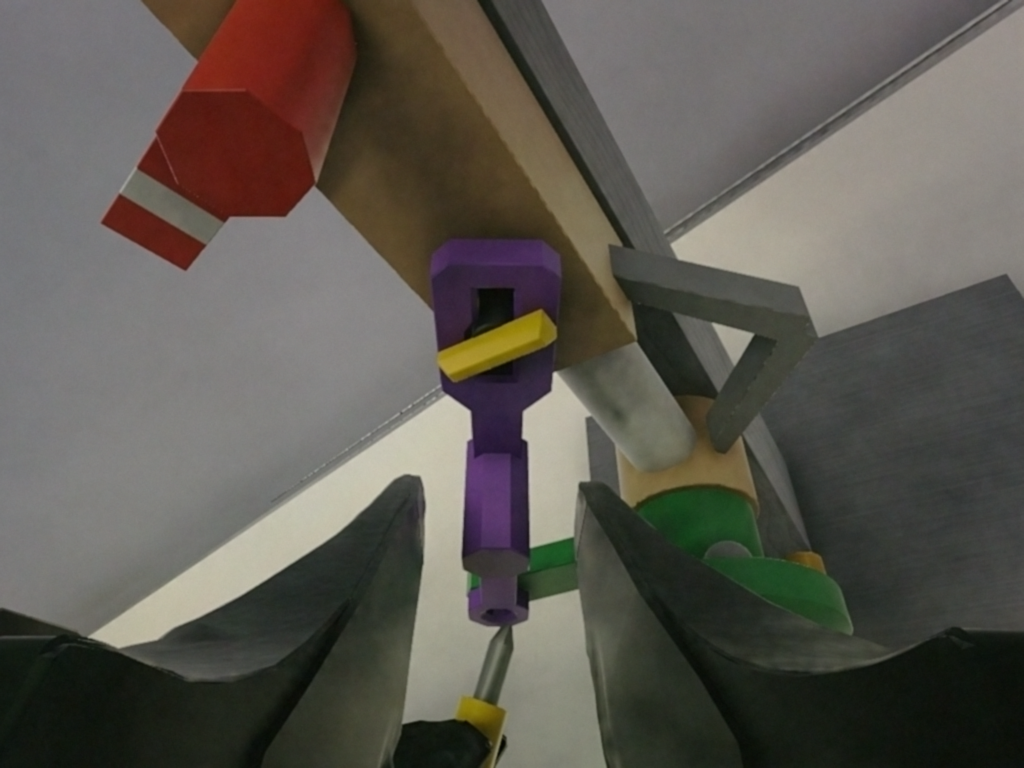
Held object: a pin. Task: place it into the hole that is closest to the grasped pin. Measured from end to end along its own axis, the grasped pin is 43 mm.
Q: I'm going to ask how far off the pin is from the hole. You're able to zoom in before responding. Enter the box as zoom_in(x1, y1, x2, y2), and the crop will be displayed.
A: zoom_in(460, 590, 610, 740)
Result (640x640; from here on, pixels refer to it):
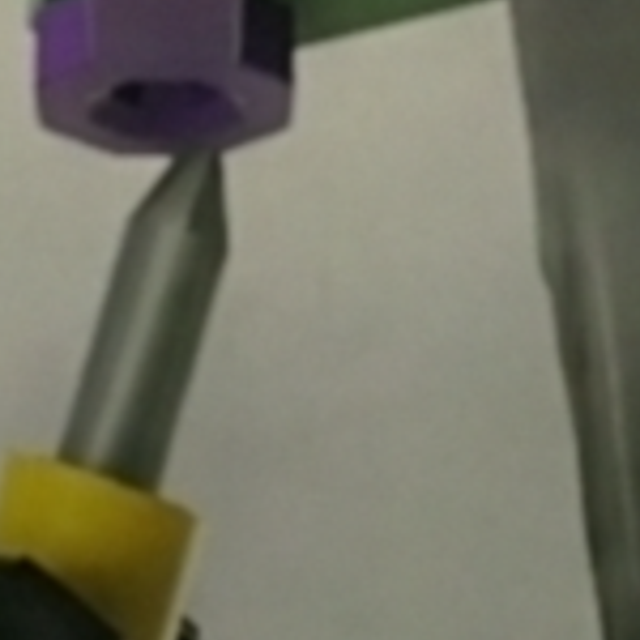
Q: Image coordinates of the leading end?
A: (204, 147)
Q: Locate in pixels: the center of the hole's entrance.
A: (164, 108)
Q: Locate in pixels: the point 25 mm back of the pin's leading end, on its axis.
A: (91, 531)
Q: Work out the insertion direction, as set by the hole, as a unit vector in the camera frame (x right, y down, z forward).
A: [-0.01, -0.76, 0.65]
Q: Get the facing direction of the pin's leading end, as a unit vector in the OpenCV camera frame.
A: [0.29, -0.85, 0.45]
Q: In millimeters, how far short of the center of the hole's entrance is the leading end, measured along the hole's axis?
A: 2.3 mm
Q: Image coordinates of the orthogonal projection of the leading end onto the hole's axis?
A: (164, 140)
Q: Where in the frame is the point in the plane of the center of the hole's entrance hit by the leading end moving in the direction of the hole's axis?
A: (204, 115)
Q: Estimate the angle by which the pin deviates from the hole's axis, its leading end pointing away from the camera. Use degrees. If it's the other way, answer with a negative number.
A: -12
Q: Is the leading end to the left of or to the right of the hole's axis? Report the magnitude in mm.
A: Right, 2.8 mm
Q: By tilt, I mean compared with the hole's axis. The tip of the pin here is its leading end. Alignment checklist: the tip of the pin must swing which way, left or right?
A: left
